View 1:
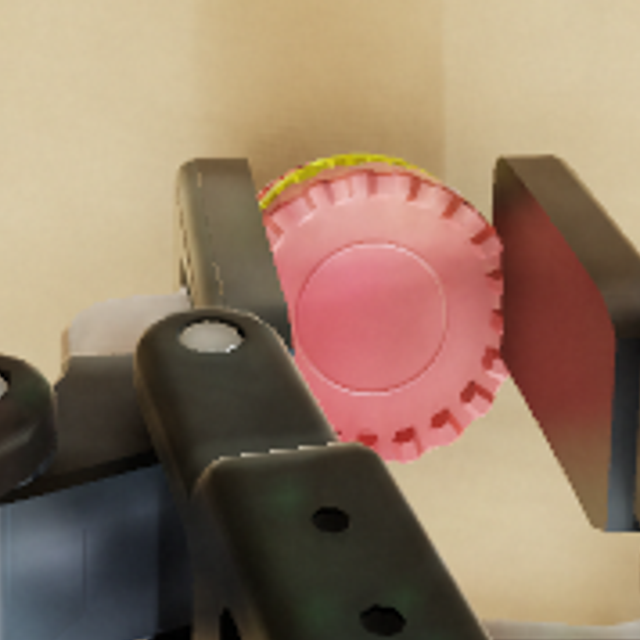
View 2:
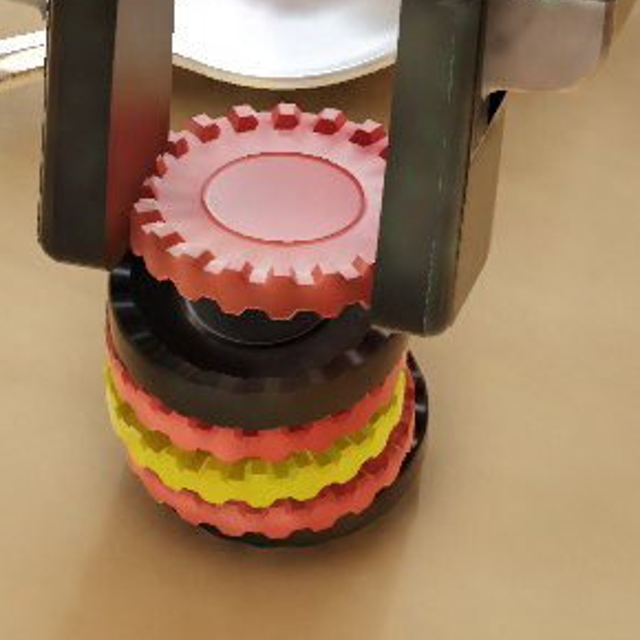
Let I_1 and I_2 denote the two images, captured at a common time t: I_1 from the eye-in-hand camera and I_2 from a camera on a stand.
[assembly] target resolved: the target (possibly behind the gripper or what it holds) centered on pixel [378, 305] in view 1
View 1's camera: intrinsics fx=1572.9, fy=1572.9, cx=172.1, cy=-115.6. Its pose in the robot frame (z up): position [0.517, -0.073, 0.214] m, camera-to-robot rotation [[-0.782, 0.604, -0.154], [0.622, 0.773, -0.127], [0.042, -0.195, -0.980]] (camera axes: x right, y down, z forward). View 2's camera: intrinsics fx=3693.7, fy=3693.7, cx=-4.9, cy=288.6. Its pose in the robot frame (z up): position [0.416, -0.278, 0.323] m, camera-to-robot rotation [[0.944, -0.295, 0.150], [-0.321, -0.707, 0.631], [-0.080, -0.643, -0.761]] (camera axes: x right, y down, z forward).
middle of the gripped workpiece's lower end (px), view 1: (366, 305)
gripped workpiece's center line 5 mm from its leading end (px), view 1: (374, 320)
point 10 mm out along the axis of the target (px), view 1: (393, 311)
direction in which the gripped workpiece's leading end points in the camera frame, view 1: [-0.06, -0.06, 1.00]
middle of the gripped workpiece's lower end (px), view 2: (282, 230)
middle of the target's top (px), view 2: (260, 275)
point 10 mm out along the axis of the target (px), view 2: (257, 211)
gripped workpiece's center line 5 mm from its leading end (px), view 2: (284, 189)
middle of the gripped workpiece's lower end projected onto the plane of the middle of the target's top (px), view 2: (284, 284)
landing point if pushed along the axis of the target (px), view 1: (353, 300)
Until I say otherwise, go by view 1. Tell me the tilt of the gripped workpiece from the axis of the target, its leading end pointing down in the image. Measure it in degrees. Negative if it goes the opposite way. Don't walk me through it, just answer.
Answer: -15
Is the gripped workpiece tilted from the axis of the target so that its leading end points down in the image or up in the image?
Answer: up
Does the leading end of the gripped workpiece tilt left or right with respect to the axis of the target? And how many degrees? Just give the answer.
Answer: 1° left
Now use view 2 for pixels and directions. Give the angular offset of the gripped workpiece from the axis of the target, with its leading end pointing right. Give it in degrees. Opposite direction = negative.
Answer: -3
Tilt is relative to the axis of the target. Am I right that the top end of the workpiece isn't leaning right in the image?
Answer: No
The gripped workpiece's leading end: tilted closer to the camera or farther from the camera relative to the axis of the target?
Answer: closer
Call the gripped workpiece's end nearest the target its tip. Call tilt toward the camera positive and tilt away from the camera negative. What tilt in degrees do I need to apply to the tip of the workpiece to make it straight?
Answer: -14°
